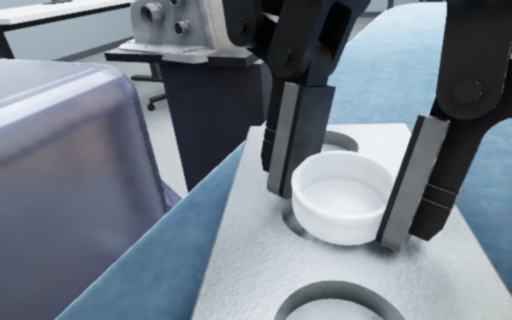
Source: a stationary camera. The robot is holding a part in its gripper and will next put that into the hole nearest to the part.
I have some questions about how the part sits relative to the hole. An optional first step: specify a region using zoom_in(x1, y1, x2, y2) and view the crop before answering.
zoom_in(250, 80, 490, 320)
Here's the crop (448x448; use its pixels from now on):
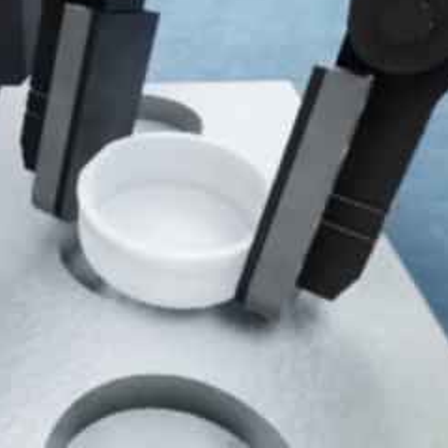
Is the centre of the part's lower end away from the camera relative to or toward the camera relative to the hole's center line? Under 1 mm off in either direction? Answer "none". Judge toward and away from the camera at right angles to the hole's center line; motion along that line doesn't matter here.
toward
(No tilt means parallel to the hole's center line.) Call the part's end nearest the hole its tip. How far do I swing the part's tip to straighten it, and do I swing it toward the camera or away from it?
5°, toward the camera
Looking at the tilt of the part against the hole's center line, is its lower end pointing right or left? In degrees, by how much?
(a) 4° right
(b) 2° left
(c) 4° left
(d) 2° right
b
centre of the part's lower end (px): [169, 244]
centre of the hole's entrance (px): [146, 242]
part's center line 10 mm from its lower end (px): [174, 201]
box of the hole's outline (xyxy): [57, 191, 240, 307]
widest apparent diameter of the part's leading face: 181 px
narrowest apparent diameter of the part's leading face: 123 px
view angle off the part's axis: 46°
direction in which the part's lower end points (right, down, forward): [0.07, 0.80, 0.59]
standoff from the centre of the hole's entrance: 3.3 mm
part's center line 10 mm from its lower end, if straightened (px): [172, 198]
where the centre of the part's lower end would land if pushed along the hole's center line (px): [168, 258]
